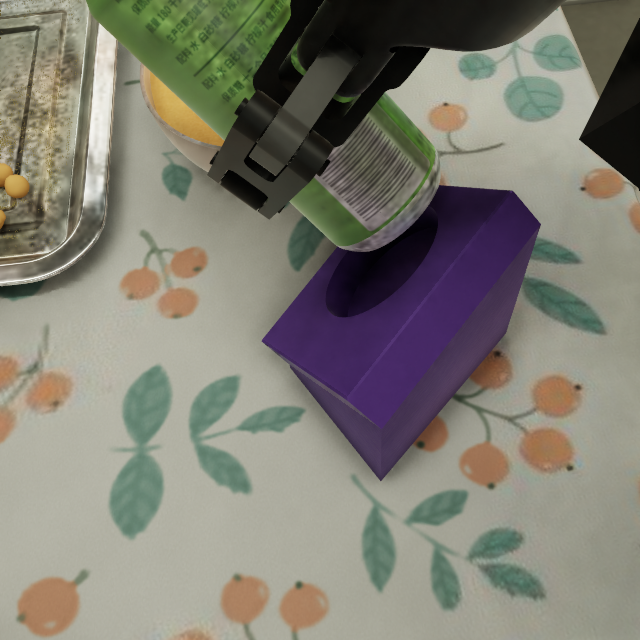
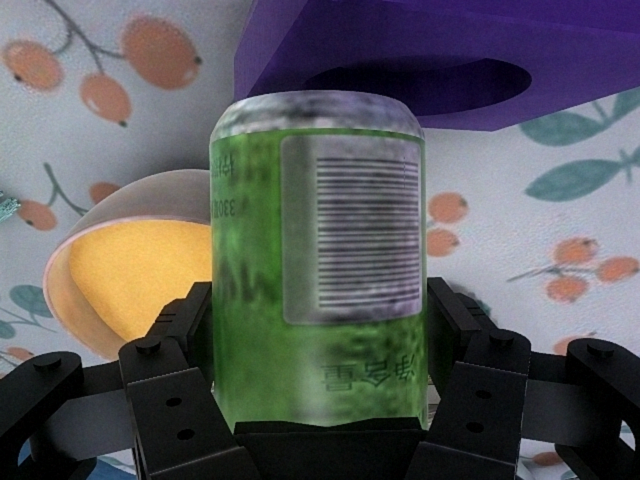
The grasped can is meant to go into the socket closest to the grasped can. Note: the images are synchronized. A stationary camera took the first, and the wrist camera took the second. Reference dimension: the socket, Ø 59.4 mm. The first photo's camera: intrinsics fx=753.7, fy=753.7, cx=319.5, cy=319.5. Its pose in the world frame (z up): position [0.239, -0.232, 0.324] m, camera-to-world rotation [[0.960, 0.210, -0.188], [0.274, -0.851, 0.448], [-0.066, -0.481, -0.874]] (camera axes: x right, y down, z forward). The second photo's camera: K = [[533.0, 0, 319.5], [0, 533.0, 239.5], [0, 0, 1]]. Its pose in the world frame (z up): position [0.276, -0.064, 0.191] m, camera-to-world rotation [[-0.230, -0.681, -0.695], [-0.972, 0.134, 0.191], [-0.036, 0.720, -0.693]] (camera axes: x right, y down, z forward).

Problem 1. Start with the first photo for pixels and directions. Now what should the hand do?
Shift the grasped can 20 mm left and 16 mm towards the camera. Then guide it straight in.
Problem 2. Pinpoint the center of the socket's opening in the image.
(379, 259)
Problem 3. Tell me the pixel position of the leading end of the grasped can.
(395, 207)
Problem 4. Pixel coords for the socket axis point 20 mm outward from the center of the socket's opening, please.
(347, 227)
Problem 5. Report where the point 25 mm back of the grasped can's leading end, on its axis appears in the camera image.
(355, 167)
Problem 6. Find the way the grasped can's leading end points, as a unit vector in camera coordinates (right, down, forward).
[0.68, 0.59, 0.43]
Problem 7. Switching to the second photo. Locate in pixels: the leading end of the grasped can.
(317, 112)
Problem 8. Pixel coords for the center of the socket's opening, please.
(411, 92)
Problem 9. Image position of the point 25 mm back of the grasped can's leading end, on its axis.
(318, 205)
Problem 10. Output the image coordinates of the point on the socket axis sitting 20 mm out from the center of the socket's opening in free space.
(411, 168)
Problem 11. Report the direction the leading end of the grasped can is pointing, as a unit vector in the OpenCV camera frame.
[-0.01, -1.00, -0.02]
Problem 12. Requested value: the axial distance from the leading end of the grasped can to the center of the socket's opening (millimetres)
5
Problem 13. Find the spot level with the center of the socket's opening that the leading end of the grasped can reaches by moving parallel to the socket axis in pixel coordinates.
(316, 95)
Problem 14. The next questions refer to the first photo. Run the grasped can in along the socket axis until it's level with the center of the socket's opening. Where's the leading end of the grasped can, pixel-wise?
(401, 214)
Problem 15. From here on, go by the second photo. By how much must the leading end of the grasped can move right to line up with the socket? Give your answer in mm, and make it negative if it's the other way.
25
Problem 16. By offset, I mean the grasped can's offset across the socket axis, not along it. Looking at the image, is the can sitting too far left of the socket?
Yes
